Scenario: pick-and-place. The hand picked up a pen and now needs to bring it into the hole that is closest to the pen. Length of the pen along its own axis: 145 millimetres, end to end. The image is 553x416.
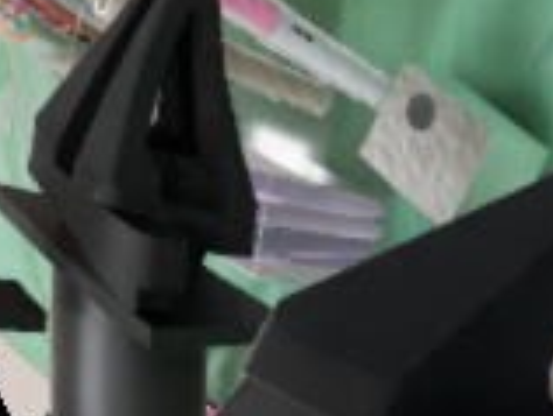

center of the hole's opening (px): (420, 111)
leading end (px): (380, 92)
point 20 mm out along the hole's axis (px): (396, 102)
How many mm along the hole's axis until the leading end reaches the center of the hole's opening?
Can't tell exactly at this size: roughly 2 to 45 mm. A closer look would settle it.
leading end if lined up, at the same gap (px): (380, 96)
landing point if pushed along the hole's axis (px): (420, 107)
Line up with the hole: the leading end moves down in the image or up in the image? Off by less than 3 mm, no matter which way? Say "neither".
neither
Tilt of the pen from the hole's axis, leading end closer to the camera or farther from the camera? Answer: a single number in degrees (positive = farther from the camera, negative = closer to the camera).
+2
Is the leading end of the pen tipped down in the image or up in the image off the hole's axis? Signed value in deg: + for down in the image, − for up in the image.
+5
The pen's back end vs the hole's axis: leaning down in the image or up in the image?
up
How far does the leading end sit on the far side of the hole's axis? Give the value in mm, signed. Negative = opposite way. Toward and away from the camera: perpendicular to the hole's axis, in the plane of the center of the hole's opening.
+1
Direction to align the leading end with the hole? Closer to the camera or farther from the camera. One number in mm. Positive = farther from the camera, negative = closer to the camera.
-1
